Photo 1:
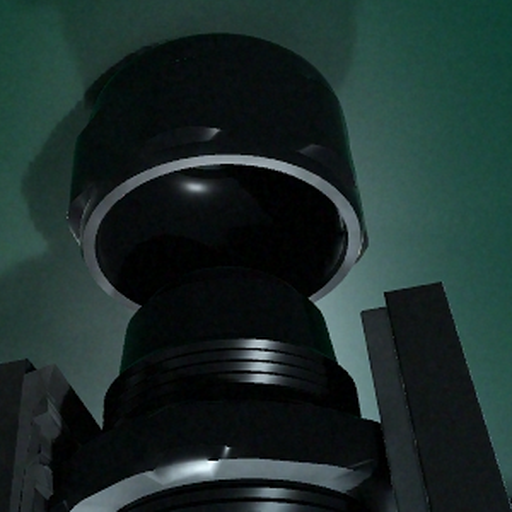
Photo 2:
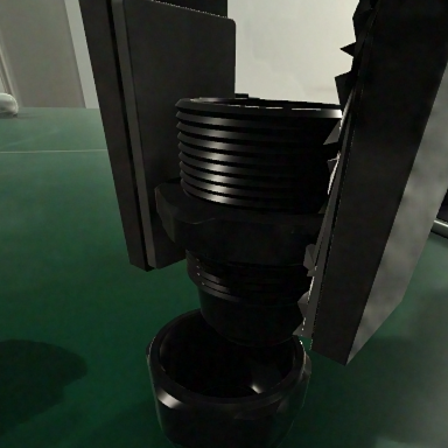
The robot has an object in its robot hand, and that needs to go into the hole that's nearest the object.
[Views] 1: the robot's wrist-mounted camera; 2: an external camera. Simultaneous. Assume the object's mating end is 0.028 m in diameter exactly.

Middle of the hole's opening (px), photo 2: x=228, y=345
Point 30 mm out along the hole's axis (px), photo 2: x=230, y=224

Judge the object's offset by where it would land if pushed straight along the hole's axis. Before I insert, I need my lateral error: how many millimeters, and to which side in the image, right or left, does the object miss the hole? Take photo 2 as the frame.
7 mm, right

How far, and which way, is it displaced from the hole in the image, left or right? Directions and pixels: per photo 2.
7 mm right
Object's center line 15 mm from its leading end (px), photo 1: x=230, y=406
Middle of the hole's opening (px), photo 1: x=220, y=251
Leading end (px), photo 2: x=255, y=322
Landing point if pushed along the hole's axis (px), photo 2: x=254, y=334
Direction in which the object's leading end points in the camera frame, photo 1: [-0.01, -0.75, 0.66]
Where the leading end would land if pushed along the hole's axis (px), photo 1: x=222, y=287

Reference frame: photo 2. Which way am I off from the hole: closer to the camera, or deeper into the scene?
Deeper into the scene.

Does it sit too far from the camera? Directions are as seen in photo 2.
Yes.
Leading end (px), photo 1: x=223, y=309
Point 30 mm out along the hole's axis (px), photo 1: x=231, y=460
